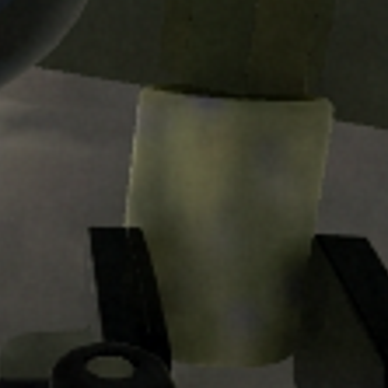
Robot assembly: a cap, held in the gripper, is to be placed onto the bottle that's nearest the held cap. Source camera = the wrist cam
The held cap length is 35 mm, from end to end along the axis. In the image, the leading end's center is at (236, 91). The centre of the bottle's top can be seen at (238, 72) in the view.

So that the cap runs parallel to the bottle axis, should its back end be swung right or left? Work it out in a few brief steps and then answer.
Leading end at (236, 91)
30 mm back along its center line: (212, 312)
If it were straight, that would be at (204, 297)
The difference has a component of 9.6 px right
At about 7.36 px/mm, that's 9.6 / 7.36 = 1.3 mm
Its back end leans asin(1.3 / 30) = 2° that way, so its leading end points left
So: Left
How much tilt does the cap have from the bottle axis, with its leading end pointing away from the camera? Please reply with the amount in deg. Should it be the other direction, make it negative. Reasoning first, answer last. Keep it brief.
Leading end at (236, 91)
30 mm back along its center line: (212, 312)
If it were straight, that would be at (204, 297)
The difference has a component of 18.0 px towards the camera
At about 3.07 px/mm, that's 18.0 / 3.07 = 5.9 mm
Its back end leans asin(5.9 / 30) = 11° that way, so its leading end points away from the camera
So: 11
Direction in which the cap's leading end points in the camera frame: [0.05, -0.97, -0.24]
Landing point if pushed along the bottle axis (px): (239, 72)
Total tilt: 12°
